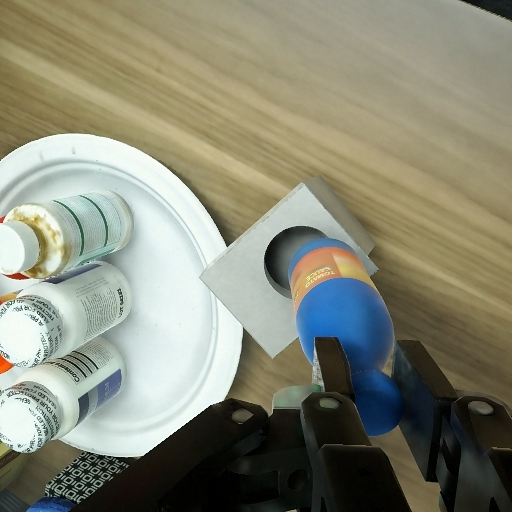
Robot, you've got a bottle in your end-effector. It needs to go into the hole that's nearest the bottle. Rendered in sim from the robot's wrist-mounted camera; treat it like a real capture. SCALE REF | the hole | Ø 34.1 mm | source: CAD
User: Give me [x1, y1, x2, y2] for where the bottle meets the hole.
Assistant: [200, 150, 480, 430]
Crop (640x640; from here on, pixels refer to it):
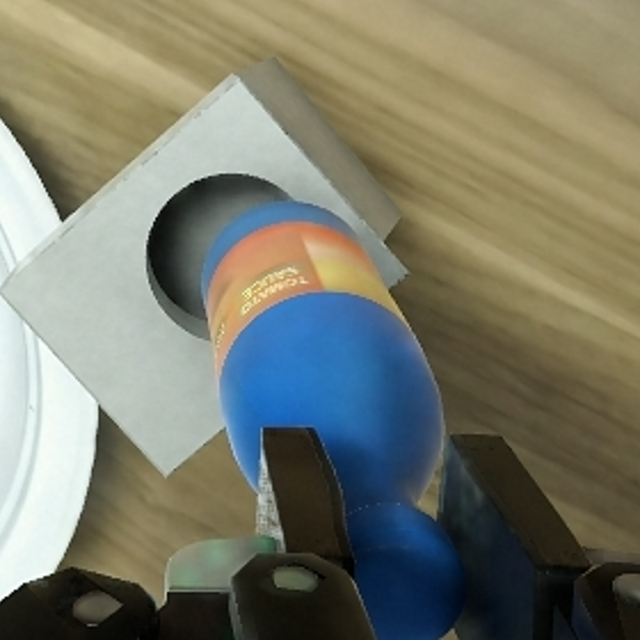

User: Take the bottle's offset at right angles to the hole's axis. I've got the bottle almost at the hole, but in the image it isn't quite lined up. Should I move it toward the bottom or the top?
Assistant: top

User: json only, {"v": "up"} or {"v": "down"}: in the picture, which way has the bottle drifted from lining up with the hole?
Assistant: {"v": "down"}

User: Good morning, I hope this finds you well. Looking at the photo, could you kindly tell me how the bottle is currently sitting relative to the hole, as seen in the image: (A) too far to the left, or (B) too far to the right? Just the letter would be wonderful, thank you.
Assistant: B

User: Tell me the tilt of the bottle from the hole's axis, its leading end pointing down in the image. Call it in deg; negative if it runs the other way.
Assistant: -10

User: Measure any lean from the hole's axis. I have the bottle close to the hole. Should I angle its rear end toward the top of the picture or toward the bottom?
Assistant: Top

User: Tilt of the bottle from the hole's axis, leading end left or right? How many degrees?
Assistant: 2 degrees left

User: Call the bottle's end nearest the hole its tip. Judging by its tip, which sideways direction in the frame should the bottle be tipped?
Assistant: Right

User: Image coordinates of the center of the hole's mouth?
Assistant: (232, 259)

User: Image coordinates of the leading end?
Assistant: (285, 280)

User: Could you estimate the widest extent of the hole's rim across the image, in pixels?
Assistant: 174

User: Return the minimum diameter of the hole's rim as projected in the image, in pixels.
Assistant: 170

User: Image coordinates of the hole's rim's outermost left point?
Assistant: (144, 259)

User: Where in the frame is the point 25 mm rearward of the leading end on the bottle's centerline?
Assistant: (302, 328)

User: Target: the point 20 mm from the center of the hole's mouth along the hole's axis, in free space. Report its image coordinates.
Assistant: (236, 276)

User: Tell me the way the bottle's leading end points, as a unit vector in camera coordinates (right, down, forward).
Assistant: [-0.01, -0.31, 0.95]

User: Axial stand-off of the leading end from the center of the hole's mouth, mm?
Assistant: Can't tell exactly from nearly end-on: roughly 0 to 13 mm. A look from the side would settle it.

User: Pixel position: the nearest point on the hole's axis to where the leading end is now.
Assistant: (233, 263)

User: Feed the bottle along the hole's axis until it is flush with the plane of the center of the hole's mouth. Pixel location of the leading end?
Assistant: (283, 276)
